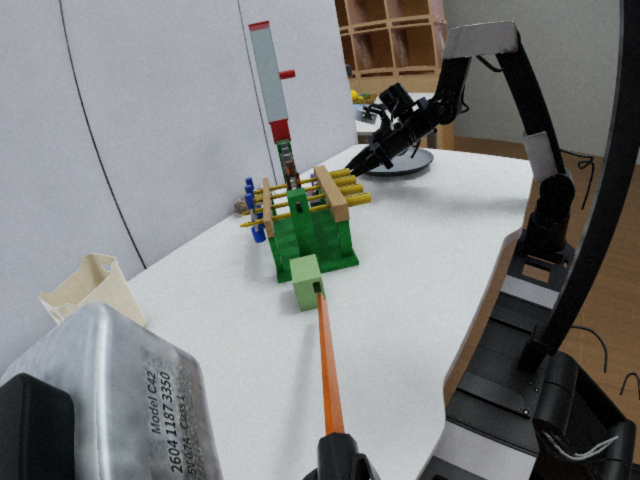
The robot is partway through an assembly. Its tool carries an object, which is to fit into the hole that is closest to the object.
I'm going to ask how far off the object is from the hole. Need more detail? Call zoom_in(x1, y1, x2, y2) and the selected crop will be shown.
zoom_in(270, 250, 370, 350)
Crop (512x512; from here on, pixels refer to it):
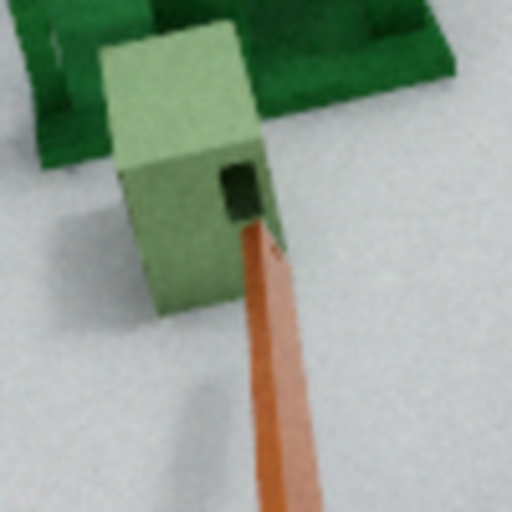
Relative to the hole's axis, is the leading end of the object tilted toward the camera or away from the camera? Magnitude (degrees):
away, 21 degrees
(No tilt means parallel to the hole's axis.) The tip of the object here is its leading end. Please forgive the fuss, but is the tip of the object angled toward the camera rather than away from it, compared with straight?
No
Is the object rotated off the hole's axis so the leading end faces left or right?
right
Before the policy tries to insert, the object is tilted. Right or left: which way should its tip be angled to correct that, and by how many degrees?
Left, 3 degrees
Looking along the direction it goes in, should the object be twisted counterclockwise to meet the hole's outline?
No.
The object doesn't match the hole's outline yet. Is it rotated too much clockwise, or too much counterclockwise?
It's rotated too much counterclockwise.
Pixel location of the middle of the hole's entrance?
(241, 192)
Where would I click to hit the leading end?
(264, 230)
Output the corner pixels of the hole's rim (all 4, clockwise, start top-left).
(216, 168), (253, 159), (265, 215), (229, 223)
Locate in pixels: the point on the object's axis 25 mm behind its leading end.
(267, 264)
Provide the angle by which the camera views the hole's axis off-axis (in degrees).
38 degrees
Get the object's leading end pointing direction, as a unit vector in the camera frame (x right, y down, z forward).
[-0.03, -0.16, 0.99]
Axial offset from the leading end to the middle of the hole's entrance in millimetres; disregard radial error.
18.6 mm
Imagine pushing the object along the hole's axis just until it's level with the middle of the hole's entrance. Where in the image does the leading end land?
(252, 184)
